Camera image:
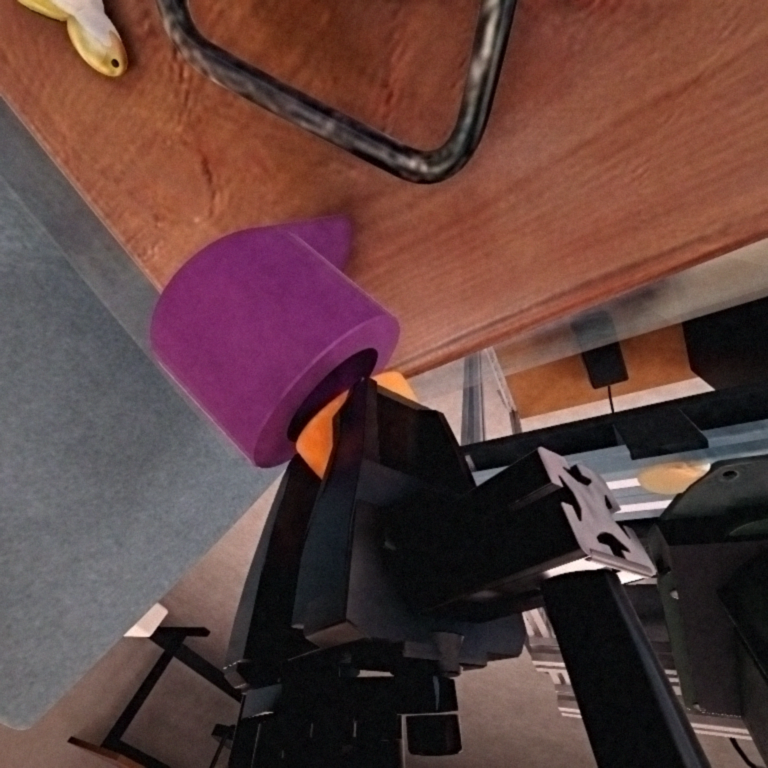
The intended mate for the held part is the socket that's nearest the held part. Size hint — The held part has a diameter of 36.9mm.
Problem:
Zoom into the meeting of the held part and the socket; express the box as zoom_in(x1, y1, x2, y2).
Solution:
zoom_in(230, 290, 430, 490)
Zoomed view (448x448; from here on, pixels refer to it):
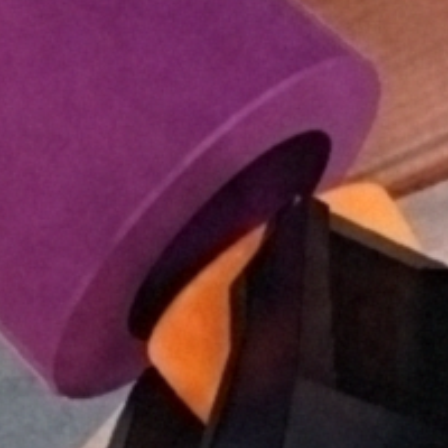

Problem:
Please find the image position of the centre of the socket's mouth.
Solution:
[237, 237]

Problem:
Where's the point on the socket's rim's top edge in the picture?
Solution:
[330, 140]

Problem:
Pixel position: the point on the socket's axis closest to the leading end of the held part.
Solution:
[271, 269]

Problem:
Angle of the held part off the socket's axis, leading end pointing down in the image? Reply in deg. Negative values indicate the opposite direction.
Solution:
-10

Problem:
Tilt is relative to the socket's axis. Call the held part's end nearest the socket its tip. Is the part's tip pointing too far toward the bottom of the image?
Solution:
No

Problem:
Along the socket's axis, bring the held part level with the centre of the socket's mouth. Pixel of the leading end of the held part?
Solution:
[232, 234]

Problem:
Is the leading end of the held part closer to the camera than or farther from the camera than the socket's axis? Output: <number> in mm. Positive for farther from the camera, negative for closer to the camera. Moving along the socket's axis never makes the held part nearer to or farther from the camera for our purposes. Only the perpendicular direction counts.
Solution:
-2.5

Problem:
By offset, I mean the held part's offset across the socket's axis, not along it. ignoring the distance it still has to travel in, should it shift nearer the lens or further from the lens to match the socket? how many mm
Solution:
further from the lens, 2.5 mm

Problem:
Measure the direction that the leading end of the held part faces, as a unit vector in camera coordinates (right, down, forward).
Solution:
[-0.59, -0.75, 0.30]

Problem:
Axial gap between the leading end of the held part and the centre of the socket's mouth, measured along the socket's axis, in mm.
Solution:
6.5 mm

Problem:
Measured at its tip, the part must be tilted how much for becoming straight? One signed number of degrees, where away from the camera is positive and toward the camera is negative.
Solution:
-5°

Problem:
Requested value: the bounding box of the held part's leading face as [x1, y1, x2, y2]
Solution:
[142, 174, 375, 351]
